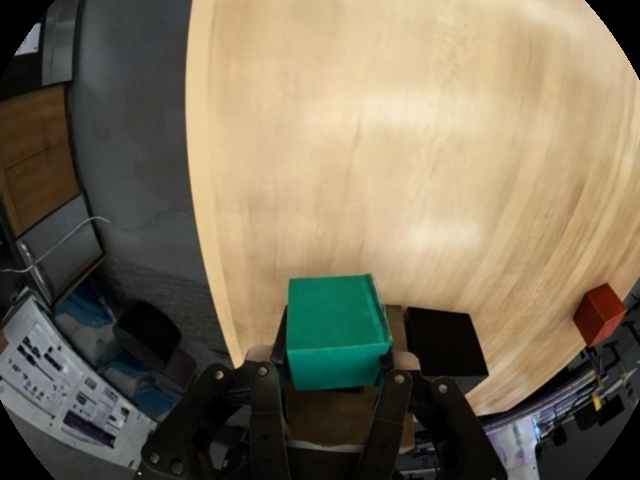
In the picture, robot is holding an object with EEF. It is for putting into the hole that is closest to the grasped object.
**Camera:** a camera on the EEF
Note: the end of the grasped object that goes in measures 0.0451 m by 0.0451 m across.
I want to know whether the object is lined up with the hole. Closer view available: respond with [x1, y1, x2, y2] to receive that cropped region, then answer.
[220, 280, 410, 470]
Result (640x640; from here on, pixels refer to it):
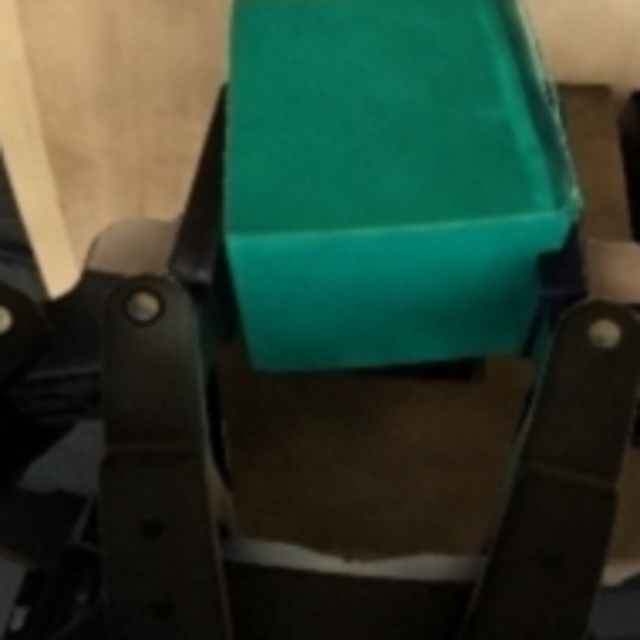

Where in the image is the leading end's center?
[379, 252]

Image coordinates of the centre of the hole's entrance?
[377, 269]

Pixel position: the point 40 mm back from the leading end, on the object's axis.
[388, 111]

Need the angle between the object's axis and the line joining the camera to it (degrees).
30 degrees

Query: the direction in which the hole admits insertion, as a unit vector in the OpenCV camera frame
[-0.01, 0.84, 0.54]

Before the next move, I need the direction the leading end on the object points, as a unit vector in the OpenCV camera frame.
[0.00, 0.84, 0.54]

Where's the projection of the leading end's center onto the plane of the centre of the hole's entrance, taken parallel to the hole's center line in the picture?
[374, 304]

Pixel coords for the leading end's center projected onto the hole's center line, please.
[382, 215]

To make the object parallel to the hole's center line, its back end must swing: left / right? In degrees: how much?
Right, 1 degree

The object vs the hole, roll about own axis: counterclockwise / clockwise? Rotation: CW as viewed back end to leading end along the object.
Counterclockwise

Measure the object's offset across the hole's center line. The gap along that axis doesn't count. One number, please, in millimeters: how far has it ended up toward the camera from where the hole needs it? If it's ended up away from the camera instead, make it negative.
+8 mm

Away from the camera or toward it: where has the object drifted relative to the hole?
Toward it

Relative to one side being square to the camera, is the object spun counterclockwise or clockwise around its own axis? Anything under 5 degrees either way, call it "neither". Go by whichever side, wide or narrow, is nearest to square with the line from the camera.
Counterclockwise

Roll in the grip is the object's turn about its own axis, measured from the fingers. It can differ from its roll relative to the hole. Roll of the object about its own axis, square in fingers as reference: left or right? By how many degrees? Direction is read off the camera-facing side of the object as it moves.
Right, 9 degrees
